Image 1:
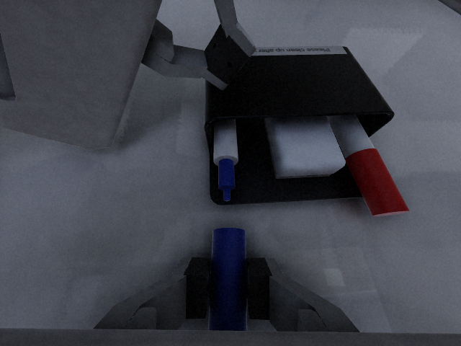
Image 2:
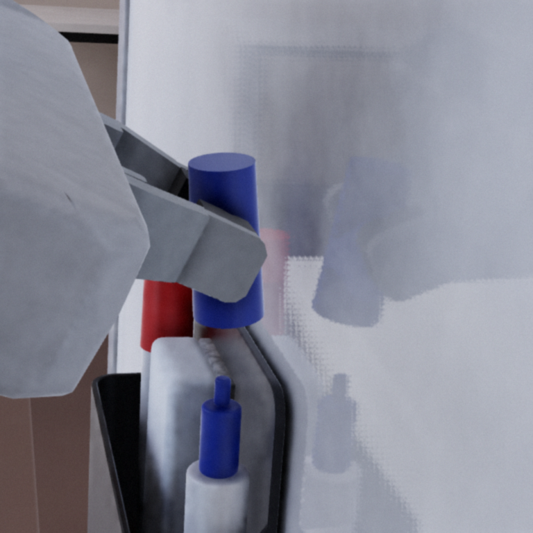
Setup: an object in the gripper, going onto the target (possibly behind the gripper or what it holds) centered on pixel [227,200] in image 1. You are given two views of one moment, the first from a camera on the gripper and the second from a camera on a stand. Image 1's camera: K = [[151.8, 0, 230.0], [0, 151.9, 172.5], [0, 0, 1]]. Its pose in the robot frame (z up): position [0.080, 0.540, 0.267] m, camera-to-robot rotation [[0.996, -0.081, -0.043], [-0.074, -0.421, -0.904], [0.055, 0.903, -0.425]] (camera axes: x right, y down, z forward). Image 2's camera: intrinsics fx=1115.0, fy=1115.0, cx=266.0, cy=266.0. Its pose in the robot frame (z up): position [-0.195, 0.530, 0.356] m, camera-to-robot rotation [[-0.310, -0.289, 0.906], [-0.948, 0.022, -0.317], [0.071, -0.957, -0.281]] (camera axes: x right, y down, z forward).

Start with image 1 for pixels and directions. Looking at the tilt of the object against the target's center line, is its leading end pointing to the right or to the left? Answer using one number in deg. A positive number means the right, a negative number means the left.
+4

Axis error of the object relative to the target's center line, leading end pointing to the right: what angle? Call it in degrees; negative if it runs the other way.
+4

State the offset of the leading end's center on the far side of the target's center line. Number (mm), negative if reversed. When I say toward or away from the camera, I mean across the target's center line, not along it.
+0.5

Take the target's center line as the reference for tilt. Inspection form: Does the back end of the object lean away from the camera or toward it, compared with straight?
The back end leans 7° toward the camera.

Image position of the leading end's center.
[229, 231]

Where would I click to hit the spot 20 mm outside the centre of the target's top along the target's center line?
[228, 234]

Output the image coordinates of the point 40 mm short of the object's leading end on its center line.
[227, 327]

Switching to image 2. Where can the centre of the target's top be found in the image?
[223, 377]

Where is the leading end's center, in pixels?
[228, 313]

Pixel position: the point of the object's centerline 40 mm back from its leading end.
[222, 168]

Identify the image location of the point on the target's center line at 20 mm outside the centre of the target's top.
[227, 307]

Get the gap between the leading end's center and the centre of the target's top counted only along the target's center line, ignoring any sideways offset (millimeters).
18.1 mm

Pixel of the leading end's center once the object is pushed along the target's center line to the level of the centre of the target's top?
[224, 377]

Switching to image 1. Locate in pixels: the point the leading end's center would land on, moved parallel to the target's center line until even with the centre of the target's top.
[227, 200]

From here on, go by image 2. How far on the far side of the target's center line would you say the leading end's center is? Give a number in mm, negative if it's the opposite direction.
+0.4
